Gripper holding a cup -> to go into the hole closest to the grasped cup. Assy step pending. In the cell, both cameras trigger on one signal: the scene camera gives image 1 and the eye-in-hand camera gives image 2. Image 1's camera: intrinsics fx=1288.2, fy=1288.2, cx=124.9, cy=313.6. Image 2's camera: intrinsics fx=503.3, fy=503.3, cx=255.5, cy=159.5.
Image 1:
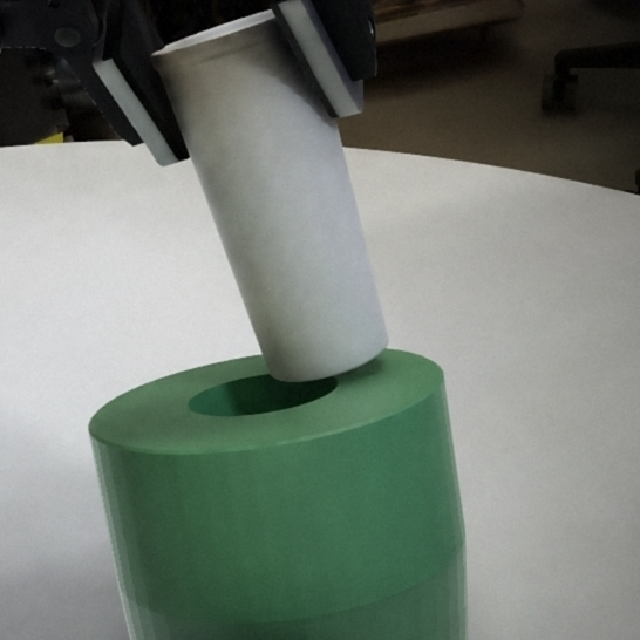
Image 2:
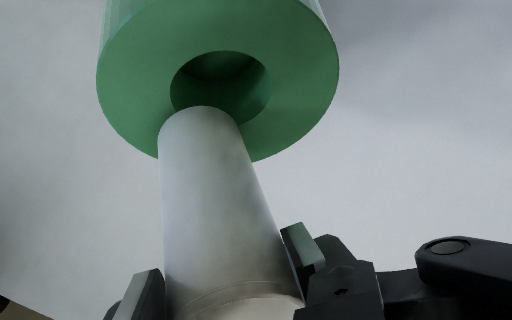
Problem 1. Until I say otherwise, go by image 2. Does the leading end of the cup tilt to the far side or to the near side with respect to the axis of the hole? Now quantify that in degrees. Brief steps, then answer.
If it were straight, the cup would be seen about 47° from end-on
It's seen about 39° from end-on
Its tail end leans 47 - 39 = 8° to the near side, so its leading end points to the far side
So: Far side, 8 degrees
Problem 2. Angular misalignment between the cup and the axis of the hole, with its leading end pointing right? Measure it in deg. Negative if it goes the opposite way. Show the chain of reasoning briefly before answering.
Leading end at (198, 138)
50 mm back along its center line: (222, 248)
If it were straight, that would be at (210, 265)
The difference has a component of 14.5 px right
At about 3.56 px/mm, that's 14.5 / 3.56 = 4.1 mm
Its tail end leans asin(4.1 / 50) = 5° that way, so its leading end points left
So: -5
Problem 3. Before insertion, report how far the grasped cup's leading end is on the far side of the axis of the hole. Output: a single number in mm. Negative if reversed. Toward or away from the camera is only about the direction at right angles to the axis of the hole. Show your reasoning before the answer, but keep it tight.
Image 2: leading end at (198, 138), hole at (221, 92)
Image 1: leading end at (328, 356), hole at (262, 393)
Let g be the gap along the axis, d the offset away from image 2's camera, and s the offset to the right in image 2
s ≈ -9.6 mm
In image 2 it looks 14.8 mm out along the axis: 0.67 g + 0.74 d + 0.03 s = 14.8
In image 1 it looks 5.9 mm out along the axis: 0.97 g + 0.22 d + 0.11 s = 5.9
Solving: g = 3.2 mm, d = 17.5 mm
So: 17.5
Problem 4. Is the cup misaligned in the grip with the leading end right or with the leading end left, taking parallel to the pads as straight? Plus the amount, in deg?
Left, 1 degree
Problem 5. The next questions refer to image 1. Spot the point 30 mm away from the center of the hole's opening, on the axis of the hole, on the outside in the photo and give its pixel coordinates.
(240, 262)
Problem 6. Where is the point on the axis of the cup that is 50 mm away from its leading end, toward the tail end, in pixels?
(266, 150)
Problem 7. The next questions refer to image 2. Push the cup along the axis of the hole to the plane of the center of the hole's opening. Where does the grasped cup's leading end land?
(198, 132)
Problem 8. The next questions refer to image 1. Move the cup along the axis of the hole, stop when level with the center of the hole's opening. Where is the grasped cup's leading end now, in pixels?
(331, 369)
